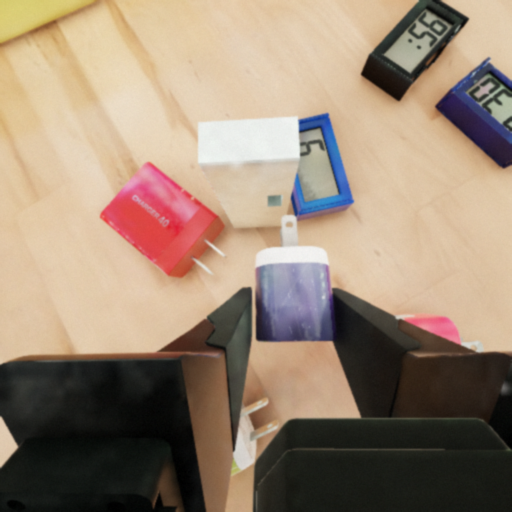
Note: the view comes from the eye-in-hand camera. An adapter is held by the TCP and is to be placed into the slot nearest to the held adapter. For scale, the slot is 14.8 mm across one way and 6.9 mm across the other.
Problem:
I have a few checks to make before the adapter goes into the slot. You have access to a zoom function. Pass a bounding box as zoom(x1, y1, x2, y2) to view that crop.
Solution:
zoom(200, 160, 380, 340)
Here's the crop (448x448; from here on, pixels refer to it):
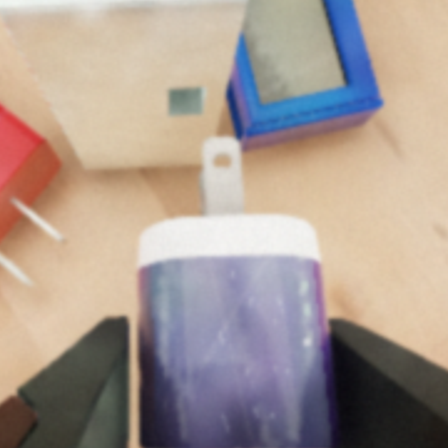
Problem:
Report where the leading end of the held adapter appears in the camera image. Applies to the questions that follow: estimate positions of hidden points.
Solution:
x=217, y=154
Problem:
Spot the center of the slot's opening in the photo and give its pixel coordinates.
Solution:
x=186, y=102
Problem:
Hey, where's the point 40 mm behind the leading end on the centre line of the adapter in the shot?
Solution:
x=230, y=378
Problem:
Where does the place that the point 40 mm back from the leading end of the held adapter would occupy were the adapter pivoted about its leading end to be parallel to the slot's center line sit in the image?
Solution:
x=227, y=378
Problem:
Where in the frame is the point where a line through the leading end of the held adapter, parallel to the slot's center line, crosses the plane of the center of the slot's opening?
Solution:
x=215, y=96
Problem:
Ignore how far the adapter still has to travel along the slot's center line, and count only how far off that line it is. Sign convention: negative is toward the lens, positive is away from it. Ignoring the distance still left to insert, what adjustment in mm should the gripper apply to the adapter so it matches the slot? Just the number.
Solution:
2
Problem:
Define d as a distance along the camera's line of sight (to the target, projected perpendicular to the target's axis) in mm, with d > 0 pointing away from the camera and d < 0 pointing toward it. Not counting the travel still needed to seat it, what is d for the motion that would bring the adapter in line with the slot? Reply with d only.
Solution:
2
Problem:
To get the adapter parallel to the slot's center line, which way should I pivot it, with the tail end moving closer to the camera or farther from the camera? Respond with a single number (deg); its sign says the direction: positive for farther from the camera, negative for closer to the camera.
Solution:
10
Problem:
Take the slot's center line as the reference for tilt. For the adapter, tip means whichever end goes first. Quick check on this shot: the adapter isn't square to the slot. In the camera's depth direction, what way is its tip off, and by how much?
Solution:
Away from the camera, 10°
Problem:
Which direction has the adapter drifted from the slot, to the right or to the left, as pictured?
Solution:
It has drifted to the right.
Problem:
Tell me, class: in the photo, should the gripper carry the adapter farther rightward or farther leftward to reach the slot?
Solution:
It should carry it farther leftward.
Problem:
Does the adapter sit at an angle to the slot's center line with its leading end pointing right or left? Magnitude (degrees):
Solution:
0°
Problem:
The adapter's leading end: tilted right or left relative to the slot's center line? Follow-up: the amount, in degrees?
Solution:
0°
